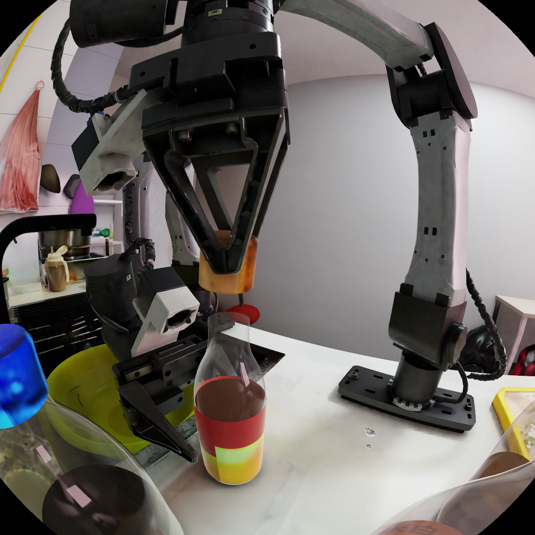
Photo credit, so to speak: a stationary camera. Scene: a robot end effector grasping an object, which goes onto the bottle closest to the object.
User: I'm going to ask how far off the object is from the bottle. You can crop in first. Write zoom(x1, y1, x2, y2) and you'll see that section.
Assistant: zoom(130, 180, 290, 340)
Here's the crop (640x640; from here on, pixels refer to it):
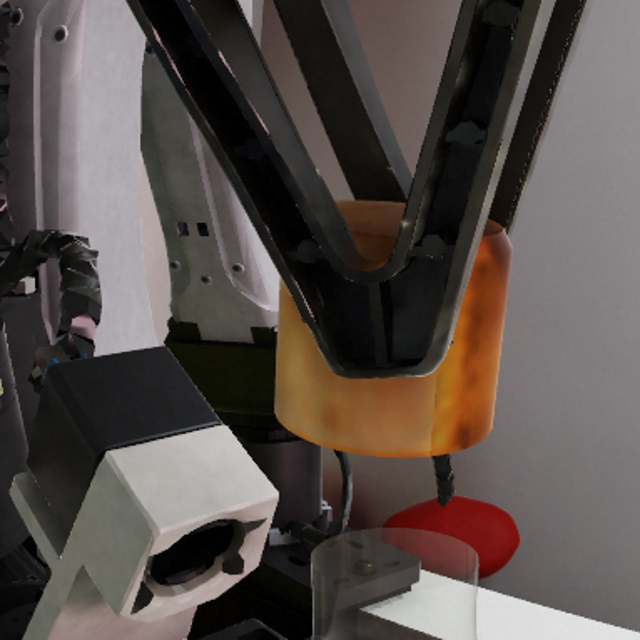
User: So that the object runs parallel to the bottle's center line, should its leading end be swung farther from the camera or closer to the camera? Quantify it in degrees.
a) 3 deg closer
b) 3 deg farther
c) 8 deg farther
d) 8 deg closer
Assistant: d
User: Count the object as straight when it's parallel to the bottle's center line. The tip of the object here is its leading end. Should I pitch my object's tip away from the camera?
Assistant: No.
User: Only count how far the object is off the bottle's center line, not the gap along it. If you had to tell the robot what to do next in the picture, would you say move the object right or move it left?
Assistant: I'd say move it right.
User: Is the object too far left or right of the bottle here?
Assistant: left
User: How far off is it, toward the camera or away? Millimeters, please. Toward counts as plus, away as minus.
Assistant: +1.7 mm
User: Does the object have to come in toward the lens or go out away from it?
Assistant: out
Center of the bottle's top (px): [394, 557]
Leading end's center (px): [383, 412]
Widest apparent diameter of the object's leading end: 219 px
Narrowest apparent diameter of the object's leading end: 80 px
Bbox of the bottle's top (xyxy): [310, 528, 478, 591]
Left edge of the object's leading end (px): [274, 404]
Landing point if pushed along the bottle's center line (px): [382, 561]
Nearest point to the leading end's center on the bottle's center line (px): [396, 410]
